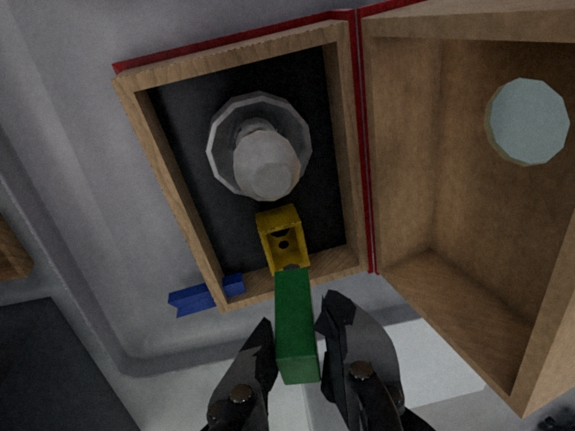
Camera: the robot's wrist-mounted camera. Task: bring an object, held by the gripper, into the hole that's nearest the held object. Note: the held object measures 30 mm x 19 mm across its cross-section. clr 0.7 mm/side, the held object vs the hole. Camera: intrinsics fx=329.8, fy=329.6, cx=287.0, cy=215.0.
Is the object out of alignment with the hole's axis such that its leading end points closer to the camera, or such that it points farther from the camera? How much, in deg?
8° closer
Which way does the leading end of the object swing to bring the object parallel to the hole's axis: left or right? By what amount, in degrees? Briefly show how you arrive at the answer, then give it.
Leading end at (293, 274)
50 mm back along its center line: (298, 358)
If it were straight, that would be at (316, 345)
The difference has a component of 21.0 px left
At about 2.12 px/mm, that's 21.0 / 2.12 = 9.9 mm
Its back end leans asin(9.9 / 50) = 11° that way, so its leading end points right
Answer: 11° left
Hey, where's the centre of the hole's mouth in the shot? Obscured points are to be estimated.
(285, 250)
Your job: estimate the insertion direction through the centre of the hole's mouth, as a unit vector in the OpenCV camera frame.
[-0.20, -0.51, 0.83]
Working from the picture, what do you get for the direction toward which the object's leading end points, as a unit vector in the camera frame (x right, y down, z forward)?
[-0.04, -0.67, 0.74]
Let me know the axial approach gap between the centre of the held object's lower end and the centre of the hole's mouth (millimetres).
23.1
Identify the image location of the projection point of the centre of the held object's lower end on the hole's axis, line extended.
(293, 273)
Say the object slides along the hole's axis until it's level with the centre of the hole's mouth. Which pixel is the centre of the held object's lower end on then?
(285, 250)
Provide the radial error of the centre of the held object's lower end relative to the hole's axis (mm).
0.6
